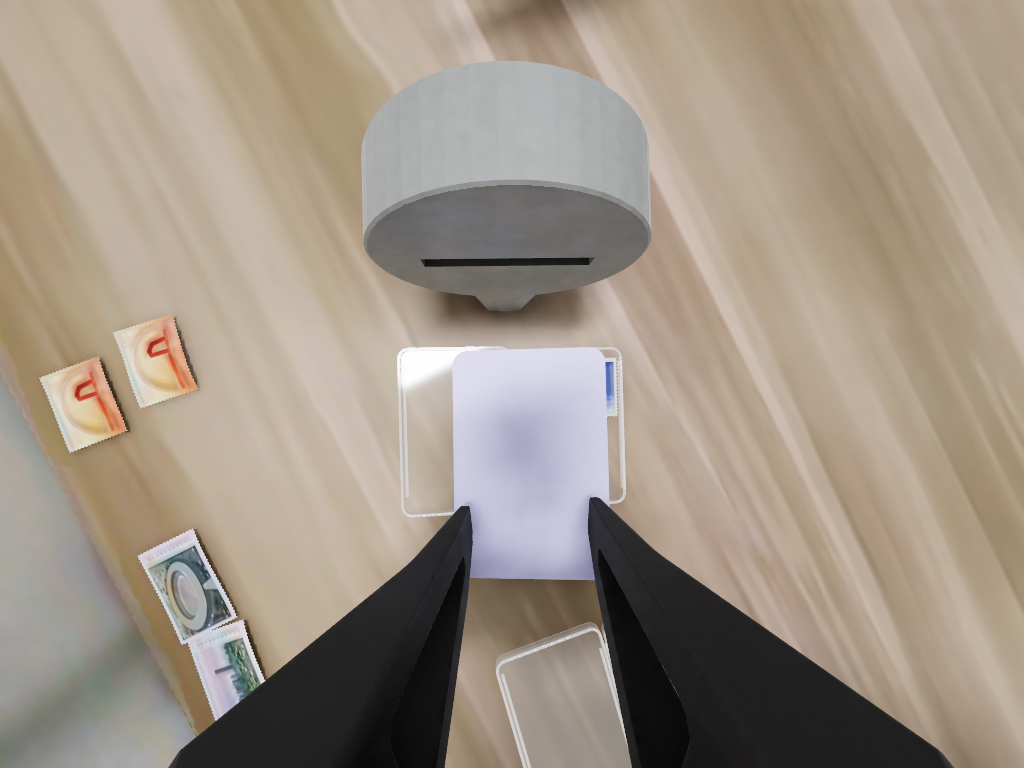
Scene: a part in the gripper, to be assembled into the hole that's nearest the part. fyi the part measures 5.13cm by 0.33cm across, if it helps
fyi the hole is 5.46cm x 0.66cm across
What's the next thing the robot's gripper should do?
Roll the part 6° clockwise, as seen from its back end. Move the part 5.6 mm left and 6.8 mm towards the camera. Then push it straight in.
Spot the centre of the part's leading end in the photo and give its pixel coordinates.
(527, 349)
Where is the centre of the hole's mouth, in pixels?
(508, 262)
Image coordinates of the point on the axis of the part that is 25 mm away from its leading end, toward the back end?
(528, 423)
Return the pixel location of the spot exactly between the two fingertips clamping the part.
(529, 516)
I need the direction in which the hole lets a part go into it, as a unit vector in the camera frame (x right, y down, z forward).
[-0.03, -1.00, 0.01]
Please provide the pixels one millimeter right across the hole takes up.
3.1
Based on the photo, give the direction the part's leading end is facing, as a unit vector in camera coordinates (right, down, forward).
[-0.02, -1.00, 0.04]
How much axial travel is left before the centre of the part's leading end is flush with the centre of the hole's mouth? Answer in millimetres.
27.6 mm
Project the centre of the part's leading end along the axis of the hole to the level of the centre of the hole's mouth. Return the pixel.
(525, 268)
